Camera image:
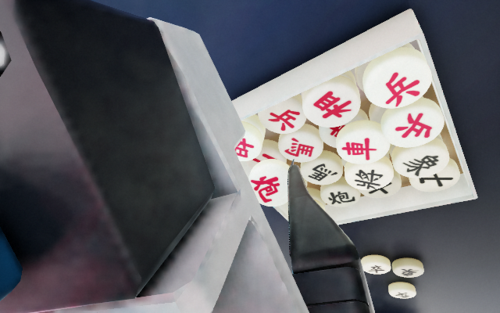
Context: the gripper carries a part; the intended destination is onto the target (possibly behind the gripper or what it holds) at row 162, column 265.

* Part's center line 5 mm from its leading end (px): (271, 183)
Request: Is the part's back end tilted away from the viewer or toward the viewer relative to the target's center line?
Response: Toward
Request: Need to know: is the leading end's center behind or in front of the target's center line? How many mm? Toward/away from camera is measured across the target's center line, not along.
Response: In front, 9 mm
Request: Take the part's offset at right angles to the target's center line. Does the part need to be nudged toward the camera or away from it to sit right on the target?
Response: Away from it
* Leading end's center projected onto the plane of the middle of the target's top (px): (276, 154)
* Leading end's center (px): (272, 179)
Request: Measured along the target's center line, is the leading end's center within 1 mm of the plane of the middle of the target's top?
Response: No
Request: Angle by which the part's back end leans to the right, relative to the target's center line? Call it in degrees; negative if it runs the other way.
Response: -3
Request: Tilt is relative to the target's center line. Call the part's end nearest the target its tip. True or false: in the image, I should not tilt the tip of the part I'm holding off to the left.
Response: False
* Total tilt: 27°
